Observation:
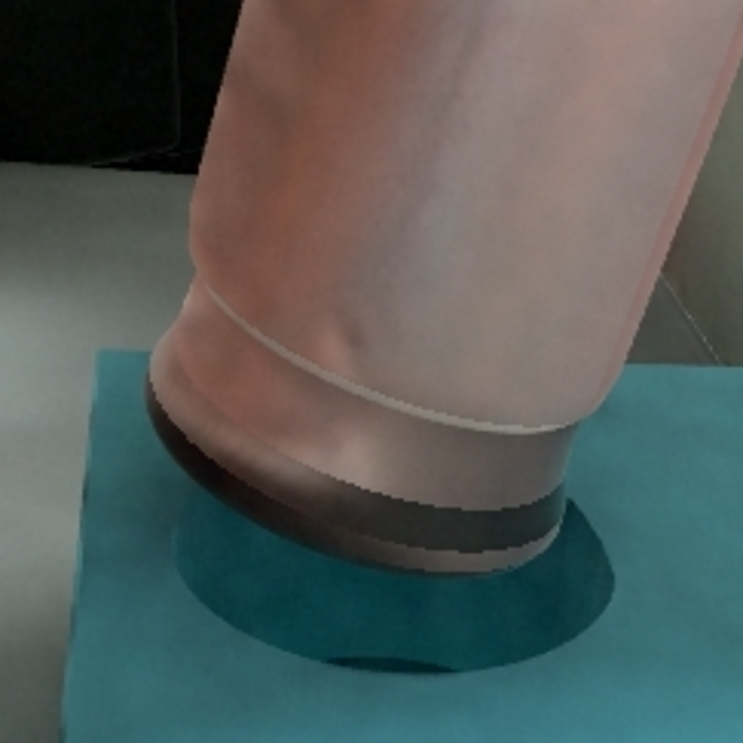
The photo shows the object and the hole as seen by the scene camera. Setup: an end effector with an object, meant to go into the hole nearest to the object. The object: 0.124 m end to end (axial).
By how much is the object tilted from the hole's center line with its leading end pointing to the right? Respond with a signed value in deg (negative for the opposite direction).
-15

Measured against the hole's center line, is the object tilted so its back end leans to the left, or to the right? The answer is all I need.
Right

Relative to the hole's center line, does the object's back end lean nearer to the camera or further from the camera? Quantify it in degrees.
1° further

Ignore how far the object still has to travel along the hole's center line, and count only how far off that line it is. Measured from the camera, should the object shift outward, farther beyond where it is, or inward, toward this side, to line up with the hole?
Inward

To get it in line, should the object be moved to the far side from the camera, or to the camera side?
To the camera side, 6 mm.

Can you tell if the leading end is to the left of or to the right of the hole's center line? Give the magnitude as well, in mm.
5 mm left

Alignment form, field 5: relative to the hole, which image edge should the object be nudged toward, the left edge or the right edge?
Right edge

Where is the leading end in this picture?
(356, 457)

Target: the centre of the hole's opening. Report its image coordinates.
(398, 542)

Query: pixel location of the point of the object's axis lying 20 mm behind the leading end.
(414, 284)

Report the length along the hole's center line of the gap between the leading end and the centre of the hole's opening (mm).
7

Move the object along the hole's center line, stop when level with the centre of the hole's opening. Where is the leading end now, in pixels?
(354, 511)

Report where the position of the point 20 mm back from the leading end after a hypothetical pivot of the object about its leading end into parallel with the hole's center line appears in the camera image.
(364, 273)
